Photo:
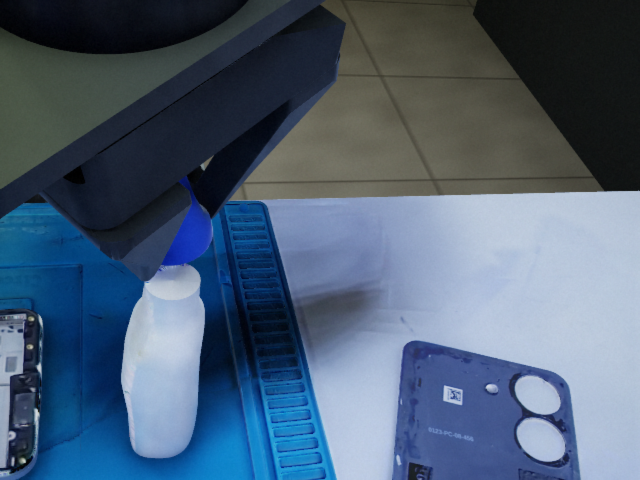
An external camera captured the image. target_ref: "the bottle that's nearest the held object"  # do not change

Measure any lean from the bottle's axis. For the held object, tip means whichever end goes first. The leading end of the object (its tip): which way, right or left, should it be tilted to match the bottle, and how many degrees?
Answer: Left, 10°
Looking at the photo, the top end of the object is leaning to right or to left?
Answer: left
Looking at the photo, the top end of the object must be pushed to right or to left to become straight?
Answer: right
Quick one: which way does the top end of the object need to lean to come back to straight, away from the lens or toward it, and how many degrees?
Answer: Away from the lens, 5°
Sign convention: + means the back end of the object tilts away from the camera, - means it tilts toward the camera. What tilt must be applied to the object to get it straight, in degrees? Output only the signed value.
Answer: +5
